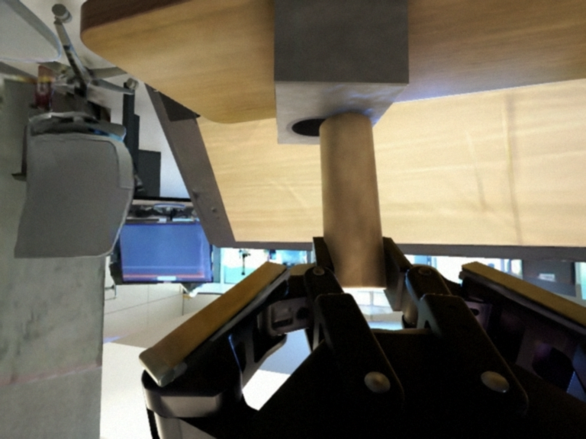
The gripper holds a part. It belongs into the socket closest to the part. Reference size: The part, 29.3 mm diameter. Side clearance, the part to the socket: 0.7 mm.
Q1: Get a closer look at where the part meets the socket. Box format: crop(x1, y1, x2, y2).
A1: crop(230, 50, 490, 310)
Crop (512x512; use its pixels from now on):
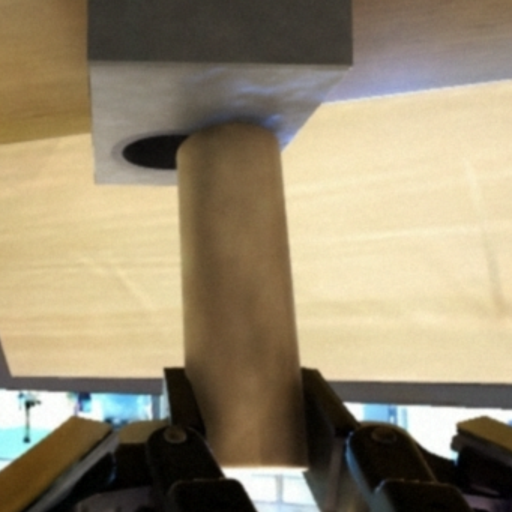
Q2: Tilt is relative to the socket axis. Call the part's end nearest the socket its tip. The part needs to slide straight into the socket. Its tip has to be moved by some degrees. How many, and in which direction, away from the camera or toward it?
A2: 13 degrees, toward the camera.
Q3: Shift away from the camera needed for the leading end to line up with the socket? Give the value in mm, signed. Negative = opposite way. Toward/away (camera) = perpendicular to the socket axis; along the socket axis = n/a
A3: 8.8
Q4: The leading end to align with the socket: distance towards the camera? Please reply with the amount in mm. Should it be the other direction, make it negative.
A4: -8.8
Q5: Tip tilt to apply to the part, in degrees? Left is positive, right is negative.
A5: -2°
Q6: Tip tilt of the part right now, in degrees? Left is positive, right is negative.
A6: +2°
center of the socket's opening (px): (172, 153)
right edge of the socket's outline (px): (223, 151)
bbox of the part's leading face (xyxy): [176, 120, 279, 178]
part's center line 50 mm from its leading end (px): (238, 317)
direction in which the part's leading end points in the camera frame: [-0.01, -0.96, 0.28]
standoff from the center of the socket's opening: 3.3 mm
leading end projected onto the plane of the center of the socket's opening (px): (227, 140)
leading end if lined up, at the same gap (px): (172, 164)
